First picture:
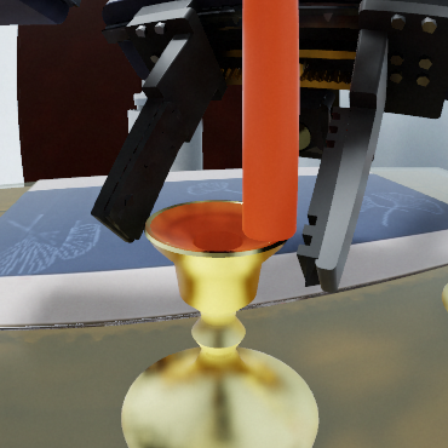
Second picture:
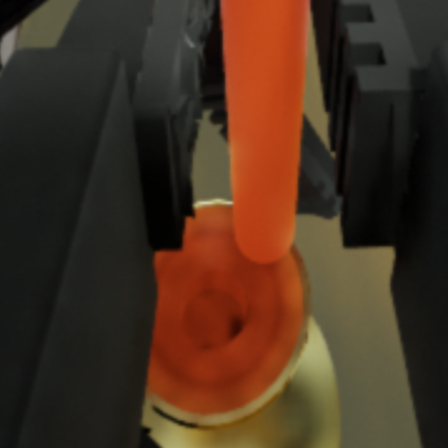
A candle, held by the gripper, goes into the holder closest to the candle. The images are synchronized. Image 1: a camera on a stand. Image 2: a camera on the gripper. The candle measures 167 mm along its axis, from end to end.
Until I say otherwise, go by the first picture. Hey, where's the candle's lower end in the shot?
[269, 233]
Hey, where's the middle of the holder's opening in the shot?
[218, 221]
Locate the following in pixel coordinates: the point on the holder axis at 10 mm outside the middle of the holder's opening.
[218, 180]
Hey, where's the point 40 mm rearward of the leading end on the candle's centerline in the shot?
[270, 43]
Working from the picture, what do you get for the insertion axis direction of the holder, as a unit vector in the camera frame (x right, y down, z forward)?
[-0.03, 0.95, 0.31]
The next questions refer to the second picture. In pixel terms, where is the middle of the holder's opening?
[215, 296]
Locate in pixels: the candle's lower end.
[264, 232]
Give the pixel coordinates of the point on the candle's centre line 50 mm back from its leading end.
[265, 81]
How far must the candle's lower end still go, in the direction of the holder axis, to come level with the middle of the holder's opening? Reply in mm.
0.5 mm
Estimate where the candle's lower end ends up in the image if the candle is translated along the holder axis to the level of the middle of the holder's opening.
[264, 233]
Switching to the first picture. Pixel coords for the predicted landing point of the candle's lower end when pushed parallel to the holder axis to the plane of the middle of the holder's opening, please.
[269, 235]
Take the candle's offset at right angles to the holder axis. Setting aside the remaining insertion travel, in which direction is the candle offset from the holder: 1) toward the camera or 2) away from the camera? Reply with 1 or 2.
1
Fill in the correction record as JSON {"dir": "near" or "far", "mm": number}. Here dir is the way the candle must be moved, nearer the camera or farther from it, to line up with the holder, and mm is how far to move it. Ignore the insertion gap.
{"dir": "far", "mm": 7.8}
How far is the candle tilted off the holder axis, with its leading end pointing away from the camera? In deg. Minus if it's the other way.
-4
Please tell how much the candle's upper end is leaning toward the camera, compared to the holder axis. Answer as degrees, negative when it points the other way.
-4
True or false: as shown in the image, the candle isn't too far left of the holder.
True
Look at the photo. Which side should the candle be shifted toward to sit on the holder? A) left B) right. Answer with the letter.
A
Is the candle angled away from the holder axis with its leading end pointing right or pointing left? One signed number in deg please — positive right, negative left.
2
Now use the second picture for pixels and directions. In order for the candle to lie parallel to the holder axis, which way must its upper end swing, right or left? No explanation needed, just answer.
Right
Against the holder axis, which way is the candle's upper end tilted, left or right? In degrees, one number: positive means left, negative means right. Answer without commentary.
4
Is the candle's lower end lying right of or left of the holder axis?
Right
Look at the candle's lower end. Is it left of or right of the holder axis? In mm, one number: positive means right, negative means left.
7.7
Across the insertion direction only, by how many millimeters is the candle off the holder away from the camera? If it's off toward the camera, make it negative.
+11.7 mm
